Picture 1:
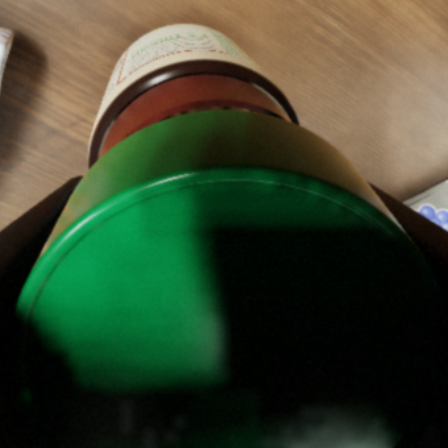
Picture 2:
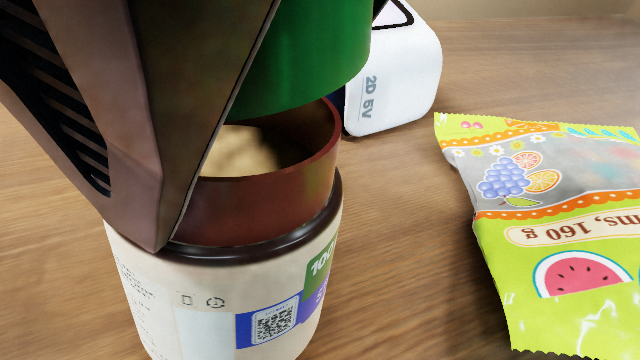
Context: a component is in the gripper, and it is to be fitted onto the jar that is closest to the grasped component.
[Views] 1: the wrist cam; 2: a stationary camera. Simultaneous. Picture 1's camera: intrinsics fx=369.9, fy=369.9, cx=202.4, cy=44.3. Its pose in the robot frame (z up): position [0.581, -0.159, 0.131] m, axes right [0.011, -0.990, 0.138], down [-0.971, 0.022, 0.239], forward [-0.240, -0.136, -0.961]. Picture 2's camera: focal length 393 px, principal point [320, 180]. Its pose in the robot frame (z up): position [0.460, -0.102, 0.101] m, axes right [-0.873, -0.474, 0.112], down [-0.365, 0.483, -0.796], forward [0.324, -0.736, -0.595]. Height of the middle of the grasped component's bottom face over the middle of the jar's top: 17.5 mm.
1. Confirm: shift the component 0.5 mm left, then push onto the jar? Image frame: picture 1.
No. That move goes the wrong way. Swing the component's rear end 6 degrees right and 5 degrees farther from the camera, pivoting on its leading end. Move the component 0.5 mm right. Then push it straight on.
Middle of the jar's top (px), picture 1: [211, 210]
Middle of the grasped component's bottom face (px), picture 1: [221, 266]
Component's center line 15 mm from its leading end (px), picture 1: [228, 338]
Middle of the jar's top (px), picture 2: [227, 111]
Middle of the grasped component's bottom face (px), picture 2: [222, 43]
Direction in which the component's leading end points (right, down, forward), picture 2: [0.00, 0.75, 0.66]
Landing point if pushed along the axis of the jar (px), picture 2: [225, 112]
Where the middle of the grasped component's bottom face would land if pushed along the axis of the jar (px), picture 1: [208, 209]

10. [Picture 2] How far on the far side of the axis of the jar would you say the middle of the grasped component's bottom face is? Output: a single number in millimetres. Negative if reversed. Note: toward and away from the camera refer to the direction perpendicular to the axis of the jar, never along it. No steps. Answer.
-0.3

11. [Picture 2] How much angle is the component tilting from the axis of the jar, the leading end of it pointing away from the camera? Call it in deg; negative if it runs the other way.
3

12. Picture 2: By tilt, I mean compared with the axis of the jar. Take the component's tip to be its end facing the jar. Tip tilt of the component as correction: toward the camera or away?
As correction, the tip should be tilted 3° toward the camera.
